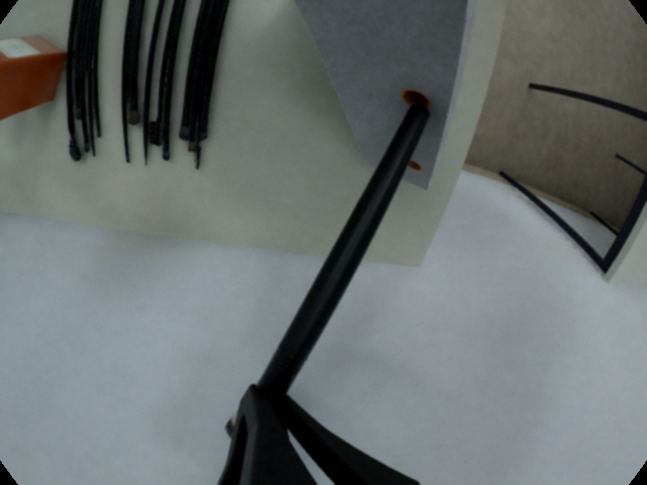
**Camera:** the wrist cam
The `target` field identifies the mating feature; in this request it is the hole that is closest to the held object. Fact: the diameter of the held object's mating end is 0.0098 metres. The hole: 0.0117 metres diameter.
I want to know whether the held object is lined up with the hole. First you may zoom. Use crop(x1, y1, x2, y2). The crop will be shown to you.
crop(340, 60, 450, 170)
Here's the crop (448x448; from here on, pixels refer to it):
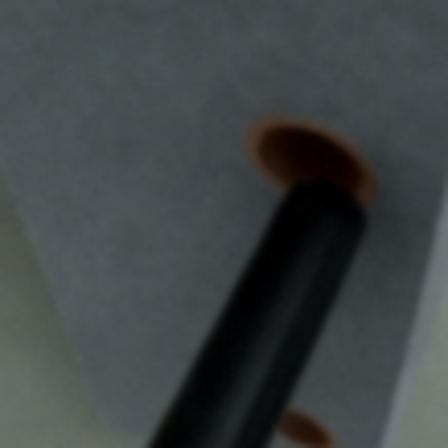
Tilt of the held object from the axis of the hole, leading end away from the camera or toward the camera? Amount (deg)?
0.3 degrees toward
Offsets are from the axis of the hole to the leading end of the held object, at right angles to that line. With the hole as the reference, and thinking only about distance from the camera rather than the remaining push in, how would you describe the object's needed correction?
Closer to the camera
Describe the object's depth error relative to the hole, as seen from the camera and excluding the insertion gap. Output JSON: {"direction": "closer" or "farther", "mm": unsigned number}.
{"direction": "farther", "mm": 3.4}
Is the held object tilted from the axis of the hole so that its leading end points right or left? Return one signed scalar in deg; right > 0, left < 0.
0.7
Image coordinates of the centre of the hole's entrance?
(310,164)
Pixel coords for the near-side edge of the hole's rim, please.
(323,135)
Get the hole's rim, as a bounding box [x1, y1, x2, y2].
[256, 125, 365, 201]
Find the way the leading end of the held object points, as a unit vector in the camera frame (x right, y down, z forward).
[0.47, -0.88, -0.05]
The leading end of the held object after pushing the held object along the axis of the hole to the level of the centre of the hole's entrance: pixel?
(333,195)
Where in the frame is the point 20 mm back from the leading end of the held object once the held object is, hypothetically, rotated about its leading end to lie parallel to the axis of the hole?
(257,355)
